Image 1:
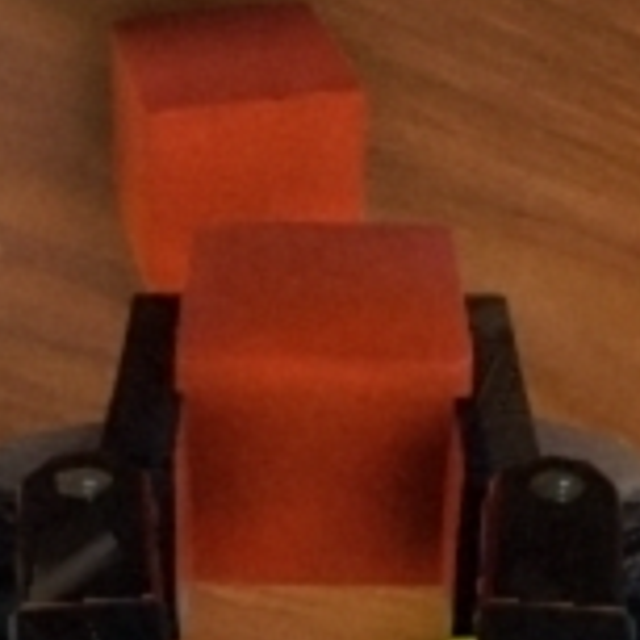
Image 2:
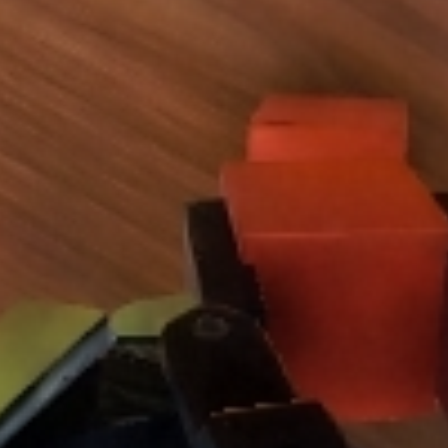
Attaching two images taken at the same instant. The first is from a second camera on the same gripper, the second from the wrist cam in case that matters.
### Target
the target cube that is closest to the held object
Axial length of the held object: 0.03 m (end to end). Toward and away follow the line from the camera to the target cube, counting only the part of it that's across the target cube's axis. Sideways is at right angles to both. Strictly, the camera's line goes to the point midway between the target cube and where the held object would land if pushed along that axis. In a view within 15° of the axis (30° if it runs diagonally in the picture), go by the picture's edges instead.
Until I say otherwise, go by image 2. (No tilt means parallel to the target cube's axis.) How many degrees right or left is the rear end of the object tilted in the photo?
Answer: 16° right.

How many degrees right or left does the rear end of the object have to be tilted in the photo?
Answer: 16° left.
